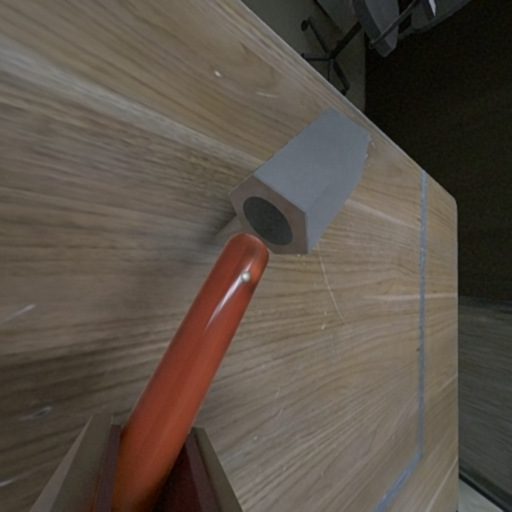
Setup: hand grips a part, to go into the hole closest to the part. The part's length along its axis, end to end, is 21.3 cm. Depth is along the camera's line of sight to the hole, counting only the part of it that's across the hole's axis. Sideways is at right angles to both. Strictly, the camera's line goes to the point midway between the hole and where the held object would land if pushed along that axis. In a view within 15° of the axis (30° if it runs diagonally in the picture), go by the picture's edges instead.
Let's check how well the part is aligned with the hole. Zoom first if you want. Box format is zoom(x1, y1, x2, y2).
zoom(110, 190, 360, 440)
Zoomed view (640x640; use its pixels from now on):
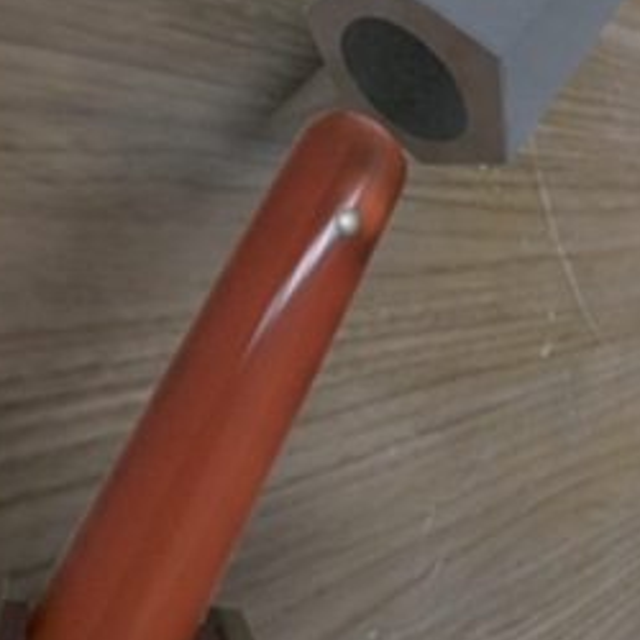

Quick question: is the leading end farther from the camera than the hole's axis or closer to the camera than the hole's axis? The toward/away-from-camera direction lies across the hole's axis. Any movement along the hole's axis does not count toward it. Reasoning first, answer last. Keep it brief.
Leading end at (369, 126), hole at (400, 85)
Gap along the axis ≈ 6.2 mm
Pushed straight in, it lands at (397, 95)
Its miss has a component of 9.6 px farther from the camera
Scale that way ≈ 3.98 px/mm
Offset = 9.6 / 3.98 = 2.4 mm
Final answer: farther
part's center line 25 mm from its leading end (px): (276, 308)
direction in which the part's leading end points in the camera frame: [0.40, -0.83, 0.38]
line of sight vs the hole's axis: 58°
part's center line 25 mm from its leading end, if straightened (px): (230, 278)
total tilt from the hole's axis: 14°
